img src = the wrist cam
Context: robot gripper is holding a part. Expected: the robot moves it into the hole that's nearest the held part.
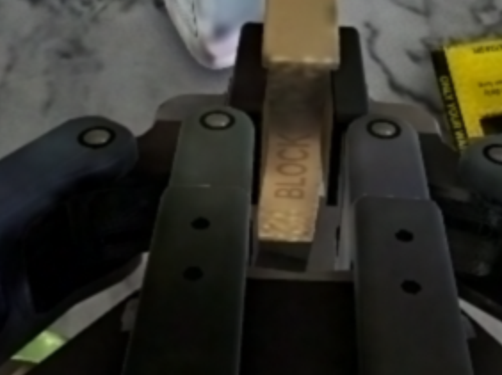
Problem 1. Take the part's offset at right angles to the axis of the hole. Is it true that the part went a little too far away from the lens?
No
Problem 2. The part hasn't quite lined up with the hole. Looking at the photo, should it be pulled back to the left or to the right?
It should be pulled back to the left.
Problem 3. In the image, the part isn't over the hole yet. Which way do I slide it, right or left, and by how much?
Left, 1.0 mm
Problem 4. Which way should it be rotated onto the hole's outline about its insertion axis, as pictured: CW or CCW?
CW
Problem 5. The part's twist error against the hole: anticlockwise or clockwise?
The twist error is anticlockwise.
